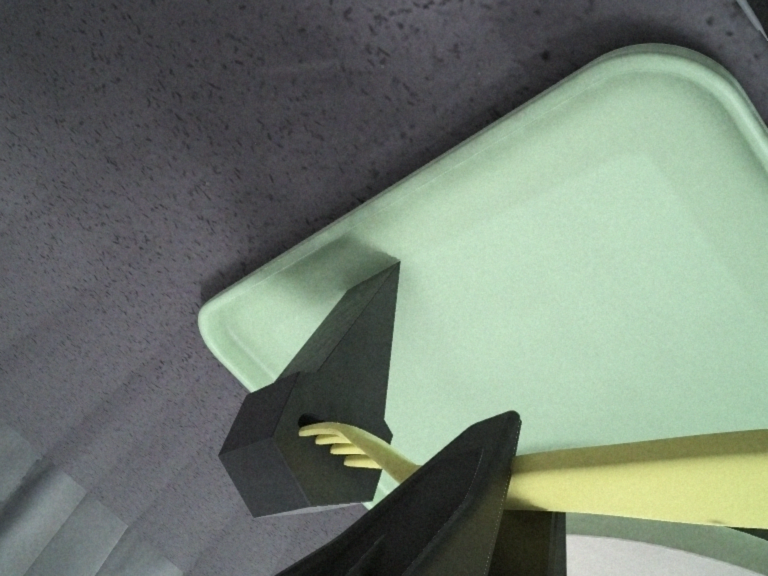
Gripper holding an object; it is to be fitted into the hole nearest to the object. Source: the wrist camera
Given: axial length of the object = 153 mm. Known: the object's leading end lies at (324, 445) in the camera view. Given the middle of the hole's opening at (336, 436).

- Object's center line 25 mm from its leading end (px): (371, 443)
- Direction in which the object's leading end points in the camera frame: [-0.58, 0.20, 0.79]
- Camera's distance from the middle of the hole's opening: 22.8 cm
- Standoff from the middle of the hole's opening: 0.0023 m
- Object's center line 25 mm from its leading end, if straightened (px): (375, 430)
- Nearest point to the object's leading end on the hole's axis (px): (341, 434)
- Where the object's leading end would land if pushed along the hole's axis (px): (320, 446)
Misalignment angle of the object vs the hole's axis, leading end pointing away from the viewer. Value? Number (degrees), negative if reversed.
6
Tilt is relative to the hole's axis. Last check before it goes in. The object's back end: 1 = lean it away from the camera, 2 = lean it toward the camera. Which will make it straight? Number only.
1
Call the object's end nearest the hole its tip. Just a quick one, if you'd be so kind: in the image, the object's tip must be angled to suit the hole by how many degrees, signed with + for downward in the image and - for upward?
+7°
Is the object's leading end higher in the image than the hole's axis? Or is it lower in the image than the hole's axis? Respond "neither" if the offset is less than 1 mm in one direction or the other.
Lower
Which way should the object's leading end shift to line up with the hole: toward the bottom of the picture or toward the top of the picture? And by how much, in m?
0.0016 m up
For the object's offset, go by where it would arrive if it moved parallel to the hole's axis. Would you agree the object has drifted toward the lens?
Yes
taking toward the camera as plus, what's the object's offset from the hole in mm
+7.1 mm
